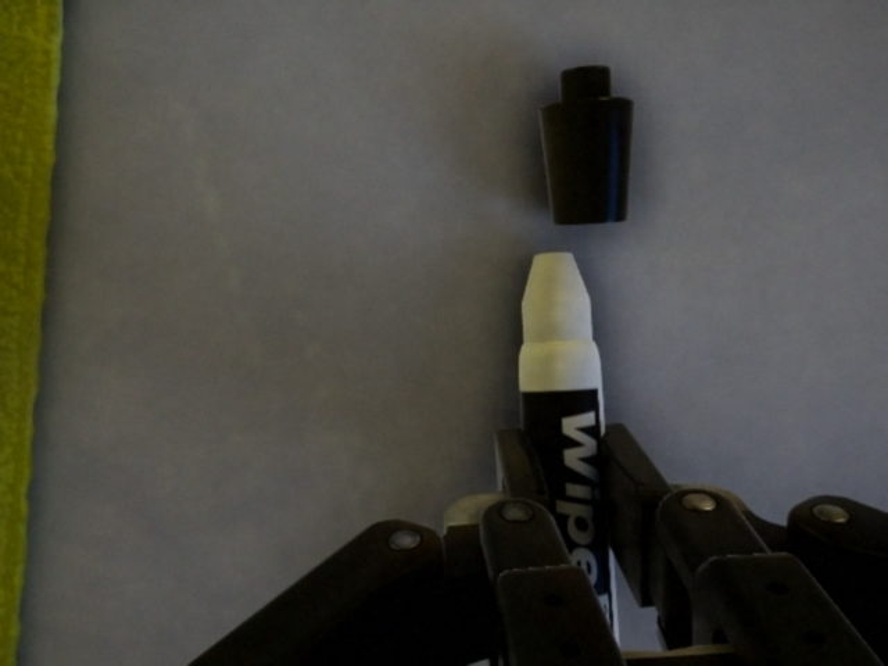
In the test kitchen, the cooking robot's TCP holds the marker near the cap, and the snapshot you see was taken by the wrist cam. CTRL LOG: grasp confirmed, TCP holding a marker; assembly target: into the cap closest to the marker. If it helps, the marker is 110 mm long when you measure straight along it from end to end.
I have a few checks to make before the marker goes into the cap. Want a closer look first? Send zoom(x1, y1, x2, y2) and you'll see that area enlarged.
zoom(340, 160, 700, 520)
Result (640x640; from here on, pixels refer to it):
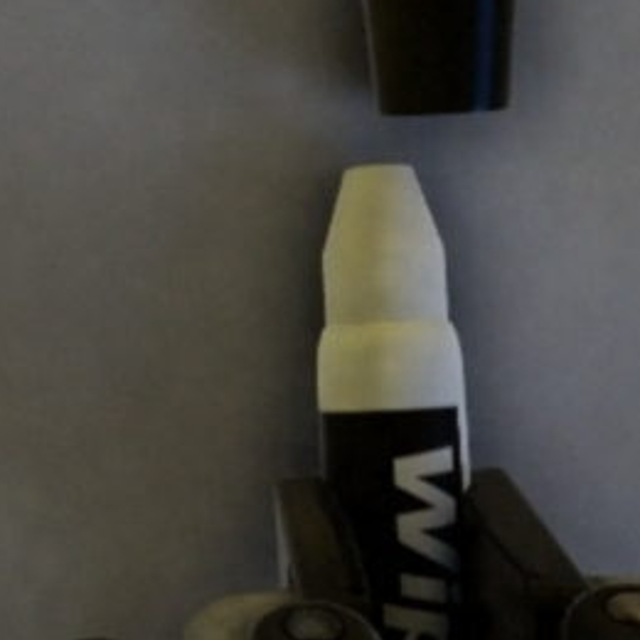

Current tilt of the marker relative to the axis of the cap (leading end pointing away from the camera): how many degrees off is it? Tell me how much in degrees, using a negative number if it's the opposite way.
12

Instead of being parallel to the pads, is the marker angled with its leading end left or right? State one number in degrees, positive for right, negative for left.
0

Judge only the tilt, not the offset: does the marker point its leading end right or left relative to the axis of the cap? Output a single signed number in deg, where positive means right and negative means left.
-1

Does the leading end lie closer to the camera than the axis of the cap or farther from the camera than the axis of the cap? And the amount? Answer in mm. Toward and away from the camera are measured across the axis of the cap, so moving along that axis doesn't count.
Unclear from this view: probably between 19.0 mm closer and 11.0 mm farther. A closer look or another angle would help.

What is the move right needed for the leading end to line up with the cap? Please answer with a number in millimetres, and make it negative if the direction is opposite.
7.8

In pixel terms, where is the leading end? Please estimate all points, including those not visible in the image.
(378, 169)

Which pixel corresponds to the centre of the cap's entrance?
(443, 109)

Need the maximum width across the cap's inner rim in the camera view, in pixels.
128

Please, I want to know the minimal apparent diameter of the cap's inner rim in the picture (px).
4

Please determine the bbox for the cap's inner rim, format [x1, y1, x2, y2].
[380, 105, 507, 113]

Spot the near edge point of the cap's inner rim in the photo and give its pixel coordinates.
(444, 111)

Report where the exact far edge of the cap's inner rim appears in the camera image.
(441, 107)

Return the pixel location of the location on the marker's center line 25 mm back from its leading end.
(389, 377)

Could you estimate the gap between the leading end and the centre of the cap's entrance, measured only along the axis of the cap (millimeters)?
6.8

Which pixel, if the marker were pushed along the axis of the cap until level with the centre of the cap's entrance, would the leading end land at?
(375, 112)

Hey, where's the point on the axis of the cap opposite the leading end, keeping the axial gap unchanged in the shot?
(445, 167)
